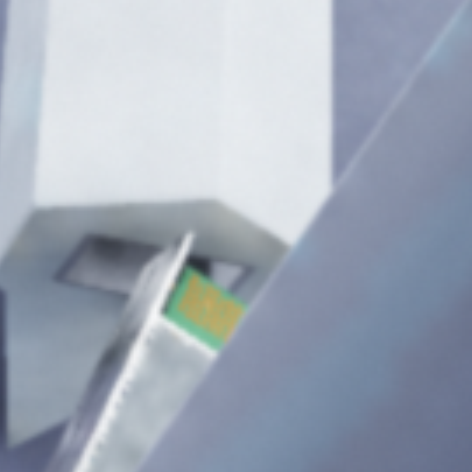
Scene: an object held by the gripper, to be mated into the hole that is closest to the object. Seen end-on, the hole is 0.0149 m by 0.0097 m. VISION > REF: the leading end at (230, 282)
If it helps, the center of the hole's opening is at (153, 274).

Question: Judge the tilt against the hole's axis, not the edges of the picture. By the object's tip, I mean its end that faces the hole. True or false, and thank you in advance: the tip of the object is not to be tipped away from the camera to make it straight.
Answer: True
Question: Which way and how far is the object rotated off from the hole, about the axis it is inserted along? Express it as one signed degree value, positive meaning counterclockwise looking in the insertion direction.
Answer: -7°
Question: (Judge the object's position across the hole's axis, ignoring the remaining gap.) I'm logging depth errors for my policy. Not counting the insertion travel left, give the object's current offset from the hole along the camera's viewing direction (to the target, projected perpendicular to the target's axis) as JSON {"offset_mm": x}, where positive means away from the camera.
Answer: {"offset_mm": -5.6}
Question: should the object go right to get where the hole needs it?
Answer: no
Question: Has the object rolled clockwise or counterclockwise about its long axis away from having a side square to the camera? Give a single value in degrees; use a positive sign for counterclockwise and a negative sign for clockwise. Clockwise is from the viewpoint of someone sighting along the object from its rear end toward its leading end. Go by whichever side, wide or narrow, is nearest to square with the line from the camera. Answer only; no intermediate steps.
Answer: -17
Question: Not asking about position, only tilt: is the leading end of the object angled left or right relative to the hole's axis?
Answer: Right
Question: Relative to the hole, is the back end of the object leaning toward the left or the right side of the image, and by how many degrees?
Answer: Toward the left side, 18 degrees
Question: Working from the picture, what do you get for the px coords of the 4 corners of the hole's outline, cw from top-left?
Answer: (94, 237), (247, 268), (208, 309), (62, 280)
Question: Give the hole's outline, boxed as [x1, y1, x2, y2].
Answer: [62, 237, 247, 309]
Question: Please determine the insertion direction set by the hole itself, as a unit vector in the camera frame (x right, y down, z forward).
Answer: [0.06, -0.89, 0.45]
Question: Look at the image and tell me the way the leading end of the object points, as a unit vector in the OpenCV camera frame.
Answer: [0.38, -0.75, 0.55]
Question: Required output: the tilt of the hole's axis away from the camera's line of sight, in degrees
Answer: 64°
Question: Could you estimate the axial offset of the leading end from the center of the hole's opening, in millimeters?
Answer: 3.3 mm
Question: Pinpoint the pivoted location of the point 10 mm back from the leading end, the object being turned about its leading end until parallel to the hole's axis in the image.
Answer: (226, 384)
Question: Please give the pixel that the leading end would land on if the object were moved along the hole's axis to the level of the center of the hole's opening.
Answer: (231, 250)
